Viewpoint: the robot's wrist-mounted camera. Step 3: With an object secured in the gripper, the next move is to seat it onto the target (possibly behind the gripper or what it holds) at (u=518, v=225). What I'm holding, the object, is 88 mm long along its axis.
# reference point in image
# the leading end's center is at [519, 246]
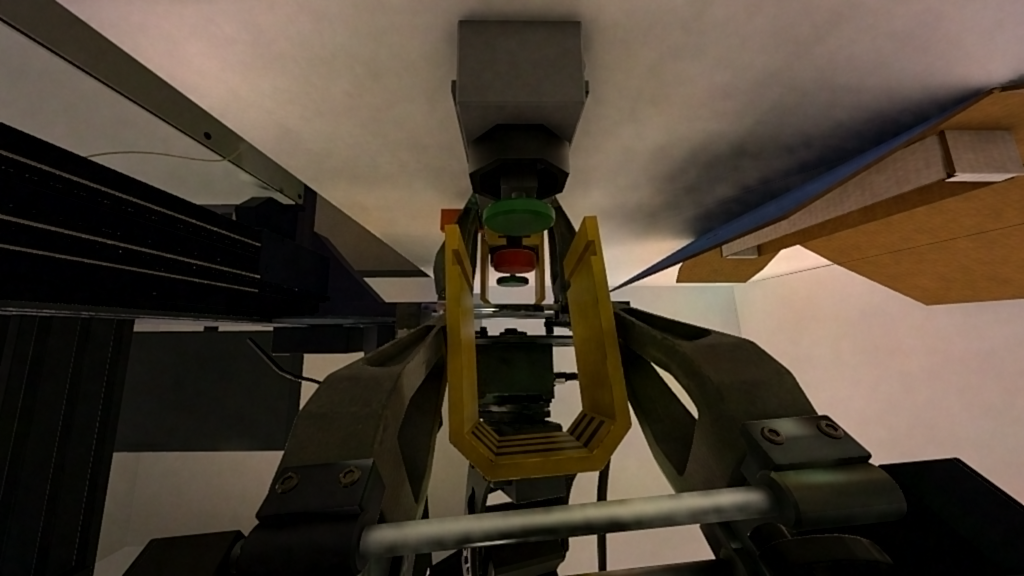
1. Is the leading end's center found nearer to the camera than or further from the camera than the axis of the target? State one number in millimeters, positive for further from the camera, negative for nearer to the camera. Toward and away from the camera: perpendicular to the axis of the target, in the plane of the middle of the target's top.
3.8

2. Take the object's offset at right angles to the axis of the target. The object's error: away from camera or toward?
Away from the camera.
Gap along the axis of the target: 8.5 mm
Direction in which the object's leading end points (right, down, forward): [-0.08, -0.96, 0.28]

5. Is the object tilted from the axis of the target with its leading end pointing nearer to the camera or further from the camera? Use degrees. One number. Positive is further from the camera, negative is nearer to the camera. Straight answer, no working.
8

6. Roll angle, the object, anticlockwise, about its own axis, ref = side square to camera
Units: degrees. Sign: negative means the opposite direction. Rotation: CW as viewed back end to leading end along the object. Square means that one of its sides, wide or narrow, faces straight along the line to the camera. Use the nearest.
-4

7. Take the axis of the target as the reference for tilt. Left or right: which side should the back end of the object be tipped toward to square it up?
Left

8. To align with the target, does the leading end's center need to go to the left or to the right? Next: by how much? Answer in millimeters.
0.0 mm
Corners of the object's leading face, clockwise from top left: [444, 224], [596, 214], [572, 261], [462, 269]
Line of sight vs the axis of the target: 71°
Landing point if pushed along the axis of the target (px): [518, 228]
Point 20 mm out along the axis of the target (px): [519, 269]
